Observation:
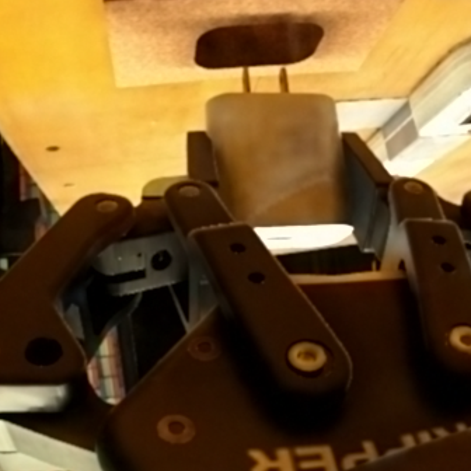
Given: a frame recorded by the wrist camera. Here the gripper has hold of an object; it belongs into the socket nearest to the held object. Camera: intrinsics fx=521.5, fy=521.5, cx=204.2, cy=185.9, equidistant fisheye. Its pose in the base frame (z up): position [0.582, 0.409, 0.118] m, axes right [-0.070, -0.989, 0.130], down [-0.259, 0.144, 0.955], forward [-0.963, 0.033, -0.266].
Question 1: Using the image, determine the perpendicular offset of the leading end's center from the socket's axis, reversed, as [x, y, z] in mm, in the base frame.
[1.5, 0.3, 0.0]
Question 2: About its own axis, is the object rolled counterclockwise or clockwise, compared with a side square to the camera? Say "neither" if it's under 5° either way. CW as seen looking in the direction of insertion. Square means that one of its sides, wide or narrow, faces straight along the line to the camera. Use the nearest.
Clockwise
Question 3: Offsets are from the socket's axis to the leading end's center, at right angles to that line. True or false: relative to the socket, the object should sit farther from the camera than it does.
False
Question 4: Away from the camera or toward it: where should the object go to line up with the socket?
Toward it
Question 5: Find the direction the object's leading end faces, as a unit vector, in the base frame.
[-0.05, -0.08, -1.00]
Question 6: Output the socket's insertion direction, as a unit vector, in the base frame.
[0.00, 0.00, -1.00]
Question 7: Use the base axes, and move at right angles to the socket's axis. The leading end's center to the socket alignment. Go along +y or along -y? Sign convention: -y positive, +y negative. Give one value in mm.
0
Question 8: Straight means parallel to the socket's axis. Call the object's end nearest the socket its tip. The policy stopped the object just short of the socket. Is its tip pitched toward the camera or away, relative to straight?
Its tip is pitched away from the camera.
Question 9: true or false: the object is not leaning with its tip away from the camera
false
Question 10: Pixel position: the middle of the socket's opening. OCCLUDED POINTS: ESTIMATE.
x=258, y=47
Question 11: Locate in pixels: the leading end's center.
x=263, y=69
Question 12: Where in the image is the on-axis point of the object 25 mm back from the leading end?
x=270, y=137
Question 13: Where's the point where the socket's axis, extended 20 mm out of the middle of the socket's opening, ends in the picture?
x=269, y=99
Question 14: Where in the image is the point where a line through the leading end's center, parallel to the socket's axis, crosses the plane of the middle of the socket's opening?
x=259, y=49
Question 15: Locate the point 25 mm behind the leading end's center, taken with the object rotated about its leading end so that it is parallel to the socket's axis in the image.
x=276, y=138
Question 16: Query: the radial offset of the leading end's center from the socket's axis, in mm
2
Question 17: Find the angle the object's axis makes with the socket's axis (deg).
6
